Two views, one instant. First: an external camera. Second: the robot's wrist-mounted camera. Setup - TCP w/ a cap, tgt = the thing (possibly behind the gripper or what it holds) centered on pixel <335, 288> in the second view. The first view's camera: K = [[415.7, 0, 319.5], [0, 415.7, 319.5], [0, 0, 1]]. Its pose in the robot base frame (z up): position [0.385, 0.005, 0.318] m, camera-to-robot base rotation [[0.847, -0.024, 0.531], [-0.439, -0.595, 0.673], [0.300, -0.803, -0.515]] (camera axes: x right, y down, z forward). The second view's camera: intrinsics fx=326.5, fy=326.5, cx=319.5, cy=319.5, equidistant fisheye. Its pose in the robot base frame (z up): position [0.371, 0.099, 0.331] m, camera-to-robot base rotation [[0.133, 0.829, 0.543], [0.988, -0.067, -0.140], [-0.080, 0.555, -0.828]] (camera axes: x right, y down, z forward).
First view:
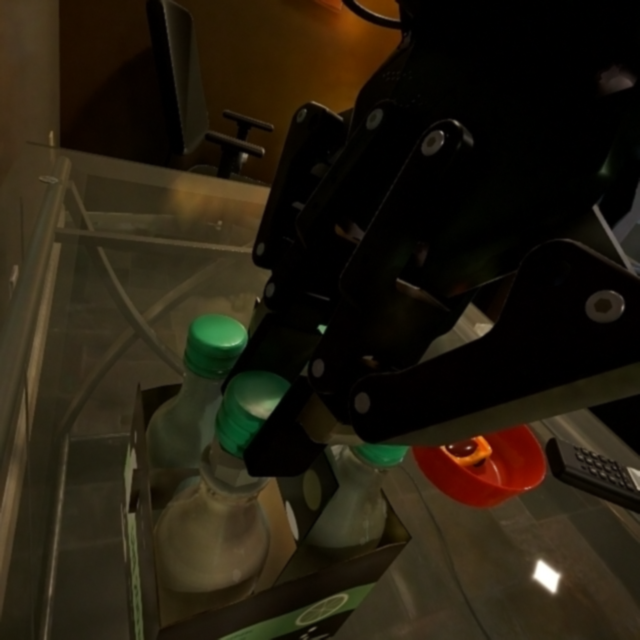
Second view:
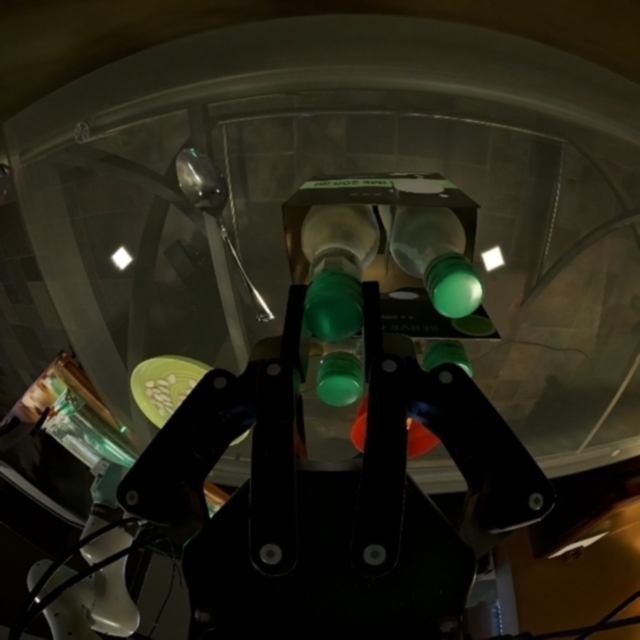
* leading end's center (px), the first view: (251, 430)
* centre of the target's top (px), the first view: (245, 435)
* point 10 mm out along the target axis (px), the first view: (252, 414)
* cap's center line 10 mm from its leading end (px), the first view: (259, 409)
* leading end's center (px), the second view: (335, 294)
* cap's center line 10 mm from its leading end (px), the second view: (335, 307)
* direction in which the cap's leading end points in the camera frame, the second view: [0.07, -0.61, 0.79]
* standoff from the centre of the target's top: 1.7 mm
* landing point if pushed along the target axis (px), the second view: (336, 292)
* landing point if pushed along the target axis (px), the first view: (250, 433)
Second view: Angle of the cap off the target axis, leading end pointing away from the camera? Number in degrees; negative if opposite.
-4
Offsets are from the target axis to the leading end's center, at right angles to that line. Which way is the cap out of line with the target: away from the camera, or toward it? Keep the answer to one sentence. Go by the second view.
It is out of line away from the camera.
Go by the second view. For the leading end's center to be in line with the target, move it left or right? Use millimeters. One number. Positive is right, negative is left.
-0.5
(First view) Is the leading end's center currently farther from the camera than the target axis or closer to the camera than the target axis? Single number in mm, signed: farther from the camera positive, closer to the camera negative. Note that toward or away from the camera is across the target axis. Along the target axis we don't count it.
1.1
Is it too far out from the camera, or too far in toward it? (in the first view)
Too far out from the camera, 1.1 mm.
